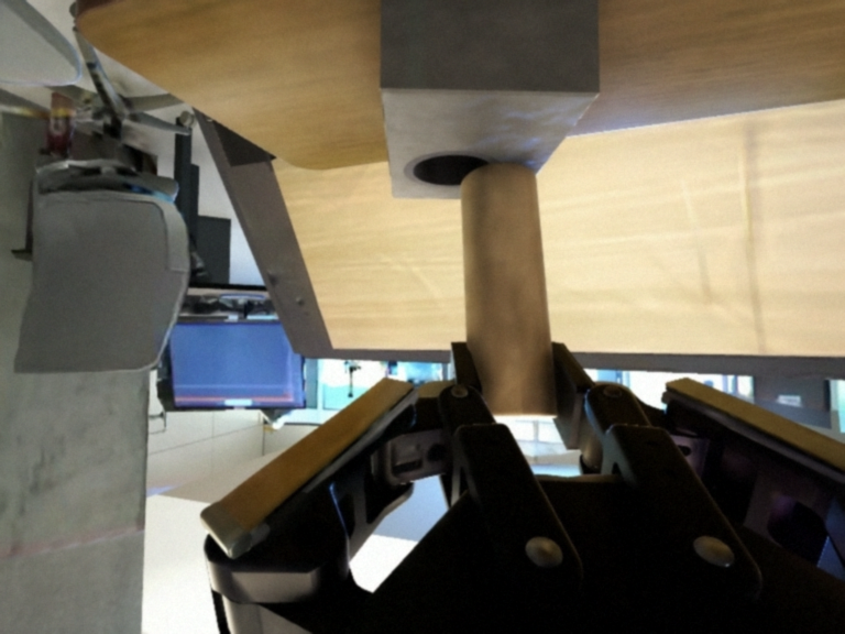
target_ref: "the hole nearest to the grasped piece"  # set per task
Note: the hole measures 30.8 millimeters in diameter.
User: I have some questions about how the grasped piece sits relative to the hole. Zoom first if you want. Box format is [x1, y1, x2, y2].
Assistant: [310, 100, 660, 450]
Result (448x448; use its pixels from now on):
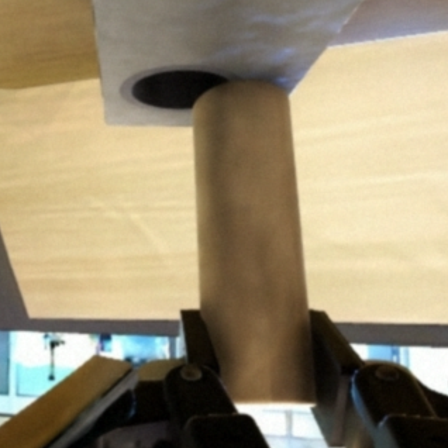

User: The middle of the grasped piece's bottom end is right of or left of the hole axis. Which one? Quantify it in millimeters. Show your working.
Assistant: Leading end at (240, 107), hole at (182, 91)
Gap along the axis ≈ 3.3 mm
Pushed straight in, it lands at (240, 96)
Its miss has a component of 57.6 px right
Scale that way ≈ 3.33 px/mm
Offset = 57.6 / 3.33 = 17.3 mm
Answer: Right, 17.3 mm

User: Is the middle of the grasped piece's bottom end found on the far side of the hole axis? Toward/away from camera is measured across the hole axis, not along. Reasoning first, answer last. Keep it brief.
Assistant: Leading end at (240, 107), hole at (182, 91)
Gap along the axis ≈ 3.3 mm
Pushed straight in, it lands at (240, 96)
Its miss has a component of 7.7 px away from the camera
Scale that way ≈ 1.22 px/mm
Offset = 7.7 / 1.22 = 6.3 mm
Answer: Yes

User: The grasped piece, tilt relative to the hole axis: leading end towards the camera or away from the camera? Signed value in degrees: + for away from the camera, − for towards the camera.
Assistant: 13

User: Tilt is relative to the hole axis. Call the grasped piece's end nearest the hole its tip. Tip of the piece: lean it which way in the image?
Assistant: Right

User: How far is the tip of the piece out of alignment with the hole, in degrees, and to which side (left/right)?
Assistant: 2 degrees, left
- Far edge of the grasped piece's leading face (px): (238, 131)
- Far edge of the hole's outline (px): (185, 109)
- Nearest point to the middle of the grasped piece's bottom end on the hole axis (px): (182, 102)
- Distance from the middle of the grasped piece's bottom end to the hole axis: 18.4 mm
